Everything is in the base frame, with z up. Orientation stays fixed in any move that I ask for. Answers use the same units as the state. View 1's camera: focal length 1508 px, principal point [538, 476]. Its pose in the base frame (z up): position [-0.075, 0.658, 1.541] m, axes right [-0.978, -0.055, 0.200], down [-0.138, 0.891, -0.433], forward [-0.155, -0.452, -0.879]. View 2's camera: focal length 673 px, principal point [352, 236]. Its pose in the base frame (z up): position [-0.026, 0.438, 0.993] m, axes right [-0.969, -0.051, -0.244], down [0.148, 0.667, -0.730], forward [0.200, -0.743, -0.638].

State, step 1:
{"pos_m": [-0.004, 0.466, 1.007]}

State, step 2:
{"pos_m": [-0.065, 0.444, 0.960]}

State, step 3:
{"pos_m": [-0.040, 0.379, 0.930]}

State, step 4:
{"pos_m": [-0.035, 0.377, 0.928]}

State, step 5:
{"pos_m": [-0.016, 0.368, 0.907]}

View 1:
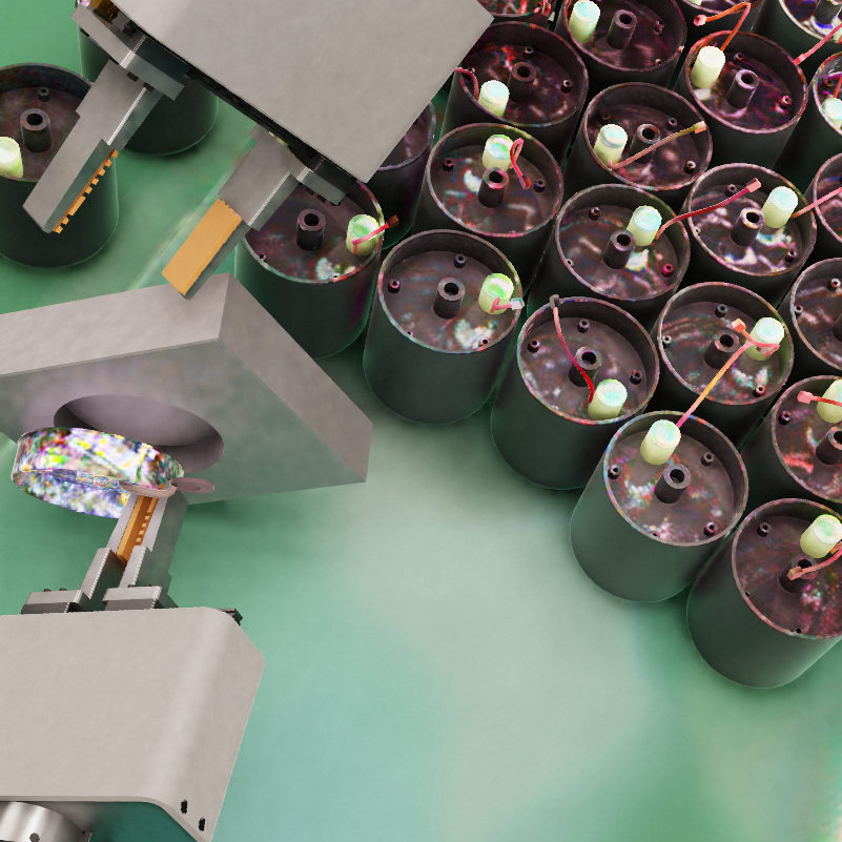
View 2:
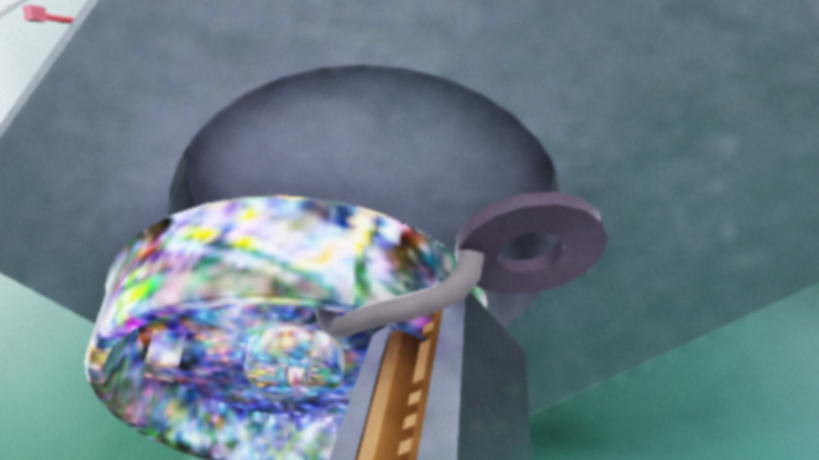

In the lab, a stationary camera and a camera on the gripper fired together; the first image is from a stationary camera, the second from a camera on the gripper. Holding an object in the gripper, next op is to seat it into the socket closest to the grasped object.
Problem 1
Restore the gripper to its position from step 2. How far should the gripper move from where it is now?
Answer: [-0.049, 0.076, 0.053]
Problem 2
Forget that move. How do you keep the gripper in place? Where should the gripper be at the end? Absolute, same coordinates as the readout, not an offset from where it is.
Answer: [-0.016, 0.368, 0.907]
